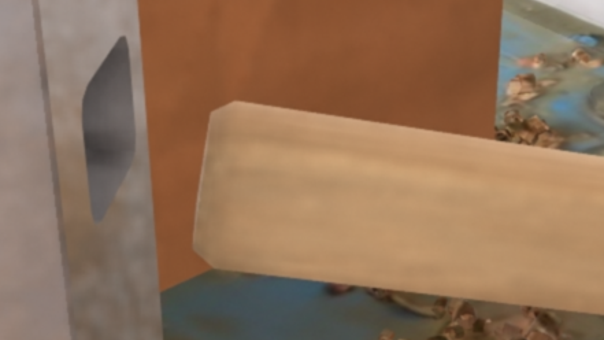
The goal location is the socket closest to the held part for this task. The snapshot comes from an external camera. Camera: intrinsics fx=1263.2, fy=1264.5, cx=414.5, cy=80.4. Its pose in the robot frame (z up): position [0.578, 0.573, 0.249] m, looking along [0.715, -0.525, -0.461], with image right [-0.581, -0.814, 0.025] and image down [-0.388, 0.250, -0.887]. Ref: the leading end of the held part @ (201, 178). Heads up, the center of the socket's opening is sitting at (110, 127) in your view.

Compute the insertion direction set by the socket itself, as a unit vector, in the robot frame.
[0.63, 0.77, 0.00]
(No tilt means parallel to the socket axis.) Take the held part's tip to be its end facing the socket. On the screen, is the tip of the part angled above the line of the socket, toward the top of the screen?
Yes
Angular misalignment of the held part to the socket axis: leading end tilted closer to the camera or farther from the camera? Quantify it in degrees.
Closer, 14°
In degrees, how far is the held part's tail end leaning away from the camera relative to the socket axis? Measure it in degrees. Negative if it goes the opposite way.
14
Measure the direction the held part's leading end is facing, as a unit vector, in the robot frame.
[0.49, 0.85, 0.19]
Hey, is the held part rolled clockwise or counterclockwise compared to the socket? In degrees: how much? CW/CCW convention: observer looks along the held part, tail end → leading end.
Clockwise, 7°
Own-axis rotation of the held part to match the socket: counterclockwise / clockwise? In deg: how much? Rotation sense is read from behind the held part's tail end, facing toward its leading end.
Counterclockwise, 7°
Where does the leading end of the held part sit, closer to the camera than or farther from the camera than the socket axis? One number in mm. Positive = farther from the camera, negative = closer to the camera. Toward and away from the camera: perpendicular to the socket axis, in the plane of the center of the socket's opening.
9
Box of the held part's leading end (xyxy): [189, 96, 213, 266]
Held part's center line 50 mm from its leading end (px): (561, 227)
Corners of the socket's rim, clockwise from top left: (127, 26), (137, 154), (93, 236), (79, 96)
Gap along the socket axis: 10 mm
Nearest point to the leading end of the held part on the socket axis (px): (189, 132)
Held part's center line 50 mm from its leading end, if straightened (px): (581, 200)
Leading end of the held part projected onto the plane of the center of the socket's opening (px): (126, 174)
